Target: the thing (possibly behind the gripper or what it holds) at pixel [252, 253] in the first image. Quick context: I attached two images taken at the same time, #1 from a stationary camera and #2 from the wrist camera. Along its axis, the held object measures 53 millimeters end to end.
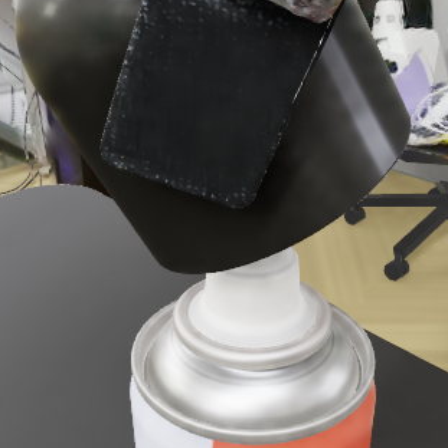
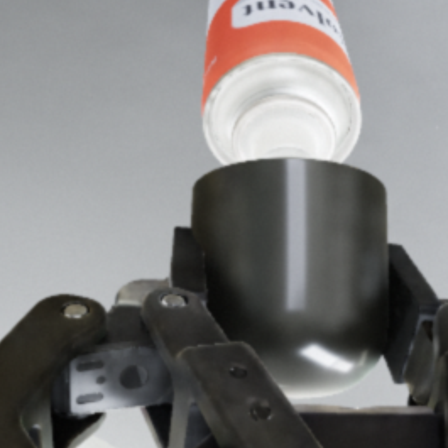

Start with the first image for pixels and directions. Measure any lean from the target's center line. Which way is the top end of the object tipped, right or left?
It's tipped left.
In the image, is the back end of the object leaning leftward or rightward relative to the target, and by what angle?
Leftward, 29°
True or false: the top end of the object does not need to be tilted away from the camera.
False
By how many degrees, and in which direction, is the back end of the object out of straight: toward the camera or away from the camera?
3°, toward the camera
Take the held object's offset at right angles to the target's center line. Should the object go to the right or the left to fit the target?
It should go to the left.
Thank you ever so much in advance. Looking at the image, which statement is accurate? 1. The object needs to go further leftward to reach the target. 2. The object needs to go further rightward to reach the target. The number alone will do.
1
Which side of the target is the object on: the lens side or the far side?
the far side
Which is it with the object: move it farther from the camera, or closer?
Move it closer to the camera, 0.8 mm.
